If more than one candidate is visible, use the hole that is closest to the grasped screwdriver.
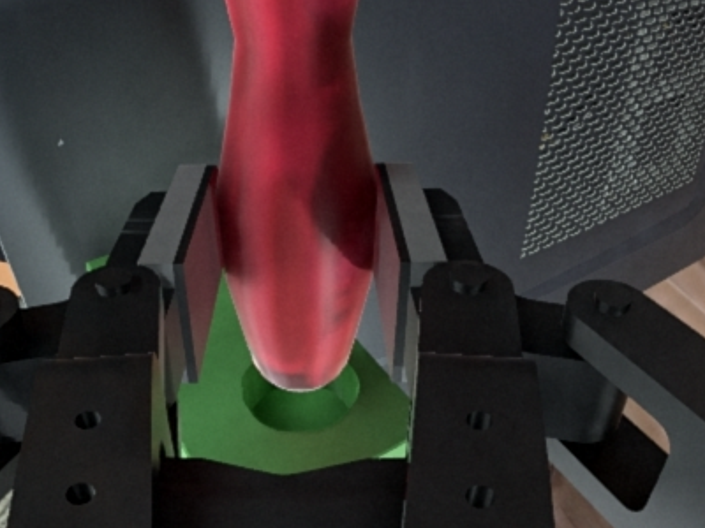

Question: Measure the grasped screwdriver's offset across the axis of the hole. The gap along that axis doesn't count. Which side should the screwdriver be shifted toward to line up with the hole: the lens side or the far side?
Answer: the far side
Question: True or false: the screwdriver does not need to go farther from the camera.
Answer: False
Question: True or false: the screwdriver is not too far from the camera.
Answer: True
